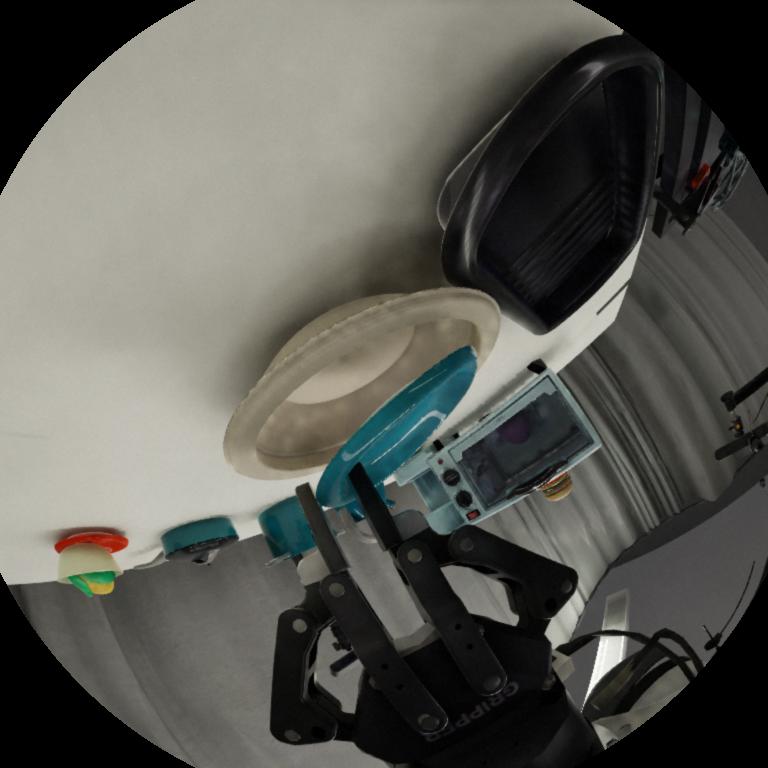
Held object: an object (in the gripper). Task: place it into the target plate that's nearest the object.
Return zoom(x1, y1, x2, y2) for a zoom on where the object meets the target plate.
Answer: zoom(100, 100, 550, 550)
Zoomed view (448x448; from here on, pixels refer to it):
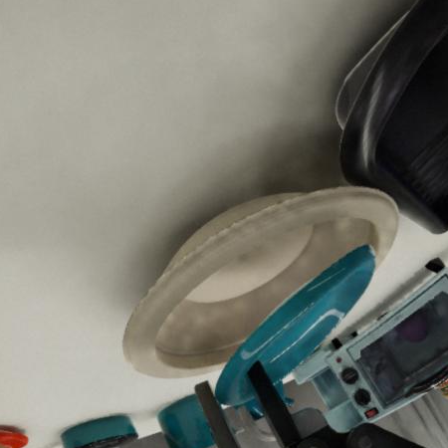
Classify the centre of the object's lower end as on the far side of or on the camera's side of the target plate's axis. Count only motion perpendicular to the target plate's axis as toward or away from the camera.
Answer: Camera's side
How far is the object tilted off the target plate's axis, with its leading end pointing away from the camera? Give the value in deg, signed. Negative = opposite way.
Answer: 1
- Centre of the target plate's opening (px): (280, 308)
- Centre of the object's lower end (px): (290, 320)
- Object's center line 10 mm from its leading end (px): (305, 335)
